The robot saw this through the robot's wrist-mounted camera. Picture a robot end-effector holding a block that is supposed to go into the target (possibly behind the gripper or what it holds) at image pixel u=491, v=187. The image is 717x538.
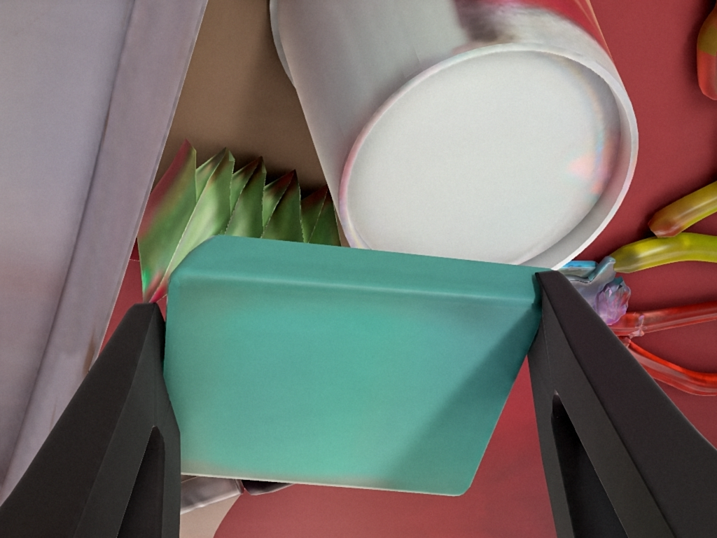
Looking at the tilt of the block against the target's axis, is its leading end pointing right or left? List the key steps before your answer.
Leading end at (358, 358)
10 mm back along its center line: (362, 414)
If it were straight, that would be at (370, 413)
The difference has a component of 7.8 px left
At about 7.58 px/mm, that's 7.8 / 7.58 = 1.0 mm
Its back end leans asin(1.0 / 10) = 6° that way, so its leading end points right
So: right

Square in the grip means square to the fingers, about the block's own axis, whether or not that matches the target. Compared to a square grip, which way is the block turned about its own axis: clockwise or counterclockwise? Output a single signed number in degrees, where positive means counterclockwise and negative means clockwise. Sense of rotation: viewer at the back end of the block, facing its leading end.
-13
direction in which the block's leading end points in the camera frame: [-0.05, -0.66, 0.75]
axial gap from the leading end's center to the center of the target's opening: 34.9 mm
